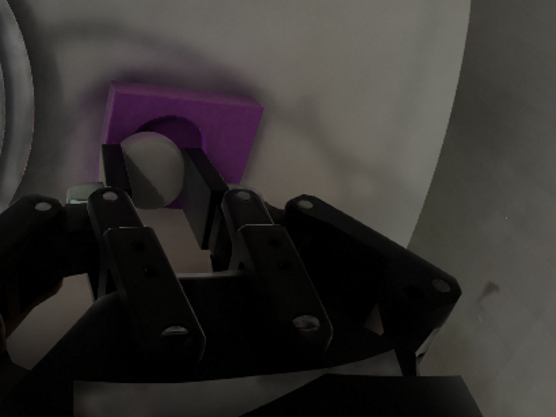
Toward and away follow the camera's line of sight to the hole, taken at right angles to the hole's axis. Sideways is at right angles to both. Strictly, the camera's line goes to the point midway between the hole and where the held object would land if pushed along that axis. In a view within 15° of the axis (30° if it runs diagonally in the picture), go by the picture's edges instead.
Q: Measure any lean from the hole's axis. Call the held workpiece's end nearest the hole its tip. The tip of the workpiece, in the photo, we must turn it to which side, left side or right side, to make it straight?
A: right

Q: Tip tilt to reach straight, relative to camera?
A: 15.5° toward the camera.

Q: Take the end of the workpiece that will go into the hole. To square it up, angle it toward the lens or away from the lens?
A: Toward the lens

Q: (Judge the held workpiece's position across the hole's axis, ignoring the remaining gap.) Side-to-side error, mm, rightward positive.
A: -9.1 mm

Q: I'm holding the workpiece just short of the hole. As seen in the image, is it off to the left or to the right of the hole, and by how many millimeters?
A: To the left, 9.1 mm

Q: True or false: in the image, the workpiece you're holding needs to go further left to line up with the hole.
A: False
